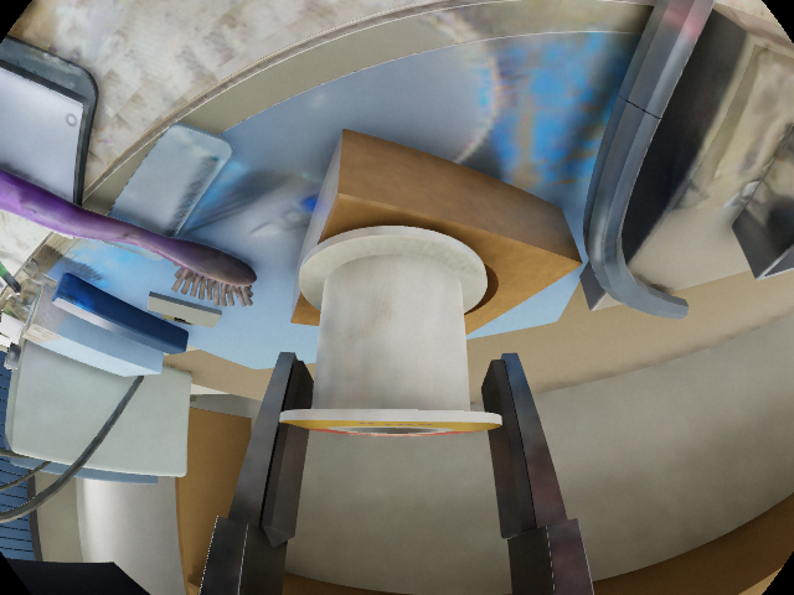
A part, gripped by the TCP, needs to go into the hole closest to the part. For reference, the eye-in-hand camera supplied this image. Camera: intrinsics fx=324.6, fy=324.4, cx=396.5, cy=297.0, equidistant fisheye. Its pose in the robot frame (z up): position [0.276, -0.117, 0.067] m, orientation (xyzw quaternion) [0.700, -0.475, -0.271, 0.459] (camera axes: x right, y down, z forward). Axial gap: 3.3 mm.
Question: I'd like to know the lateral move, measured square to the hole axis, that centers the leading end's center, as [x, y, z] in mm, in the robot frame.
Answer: [-10.3, -13.7, 0.0]
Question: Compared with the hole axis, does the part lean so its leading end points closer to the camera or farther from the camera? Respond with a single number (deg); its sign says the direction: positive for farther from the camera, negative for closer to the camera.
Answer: 1.8
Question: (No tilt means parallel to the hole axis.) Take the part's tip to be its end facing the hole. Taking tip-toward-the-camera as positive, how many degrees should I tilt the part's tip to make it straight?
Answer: 1.8 degrees
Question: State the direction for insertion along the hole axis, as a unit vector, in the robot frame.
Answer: [0.00, 0.00, -1.00]
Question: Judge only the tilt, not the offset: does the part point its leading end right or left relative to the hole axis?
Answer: Right
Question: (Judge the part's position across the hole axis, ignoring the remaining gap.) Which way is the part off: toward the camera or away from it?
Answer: Toward the camera, 15.4 mm.
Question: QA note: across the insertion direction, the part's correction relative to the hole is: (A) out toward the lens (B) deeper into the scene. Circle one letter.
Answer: B
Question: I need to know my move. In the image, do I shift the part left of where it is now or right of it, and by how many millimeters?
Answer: Right of it, 7.4 mm
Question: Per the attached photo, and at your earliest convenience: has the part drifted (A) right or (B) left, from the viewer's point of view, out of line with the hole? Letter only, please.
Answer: B
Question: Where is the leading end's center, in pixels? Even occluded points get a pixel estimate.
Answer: (392, 285)
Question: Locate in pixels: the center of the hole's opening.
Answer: (419, 297)
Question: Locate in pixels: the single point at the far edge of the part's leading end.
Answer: (398, 321)
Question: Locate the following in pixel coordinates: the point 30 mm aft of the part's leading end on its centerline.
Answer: (391, 397)
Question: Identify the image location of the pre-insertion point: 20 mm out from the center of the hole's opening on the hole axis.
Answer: (425, 358)
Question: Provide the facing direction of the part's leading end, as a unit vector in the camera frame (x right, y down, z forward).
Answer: [0.01, -0.89, 0.46]
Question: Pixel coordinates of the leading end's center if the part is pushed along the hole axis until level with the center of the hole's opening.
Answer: (392, 274)
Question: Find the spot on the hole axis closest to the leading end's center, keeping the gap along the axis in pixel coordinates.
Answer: (420, 306)
